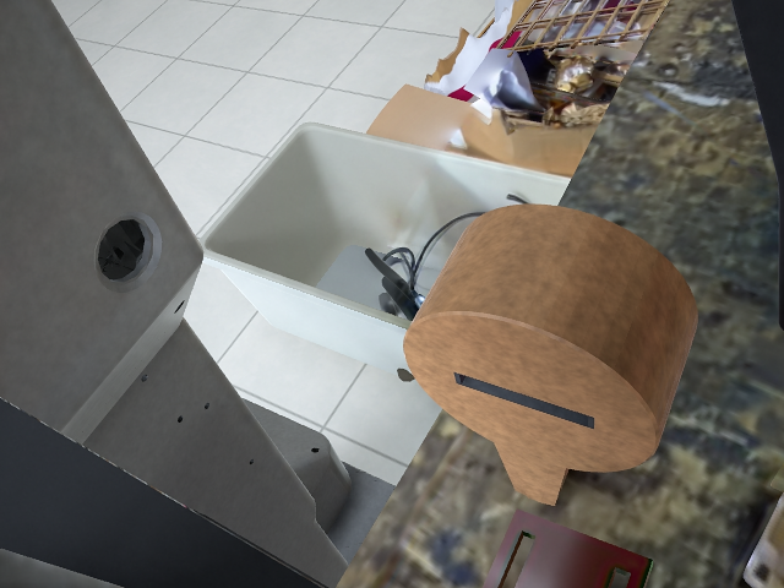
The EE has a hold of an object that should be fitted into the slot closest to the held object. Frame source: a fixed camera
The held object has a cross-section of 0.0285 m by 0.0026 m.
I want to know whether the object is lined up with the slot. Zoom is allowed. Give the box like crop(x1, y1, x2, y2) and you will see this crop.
crop(314, 118, 784, 588)
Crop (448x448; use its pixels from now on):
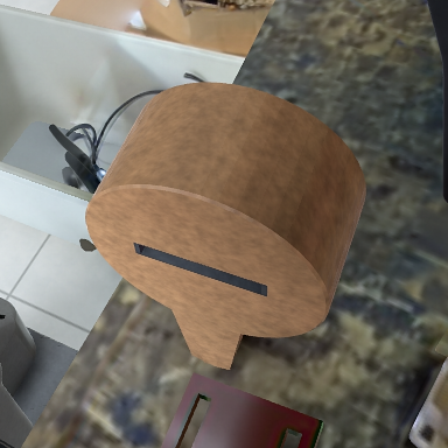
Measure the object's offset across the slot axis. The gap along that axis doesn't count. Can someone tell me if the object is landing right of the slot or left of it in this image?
It's landing right of it.
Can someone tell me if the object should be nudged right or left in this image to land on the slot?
It should be nudged left.
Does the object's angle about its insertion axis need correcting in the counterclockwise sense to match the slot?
No.
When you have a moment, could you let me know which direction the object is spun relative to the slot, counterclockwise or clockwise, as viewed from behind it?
Counterclockwise
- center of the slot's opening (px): (198, 268)
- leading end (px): (255, 397)
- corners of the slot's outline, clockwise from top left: (138, 244), (261, 284), (261, 294), (140, 254)
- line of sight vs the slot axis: 64°
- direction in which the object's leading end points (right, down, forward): [0.46, -0.75, 0.47]
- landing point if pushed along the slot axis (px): (288, 306)
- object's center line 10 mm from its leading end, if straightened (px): (239, 441)
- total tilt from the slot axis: 1°
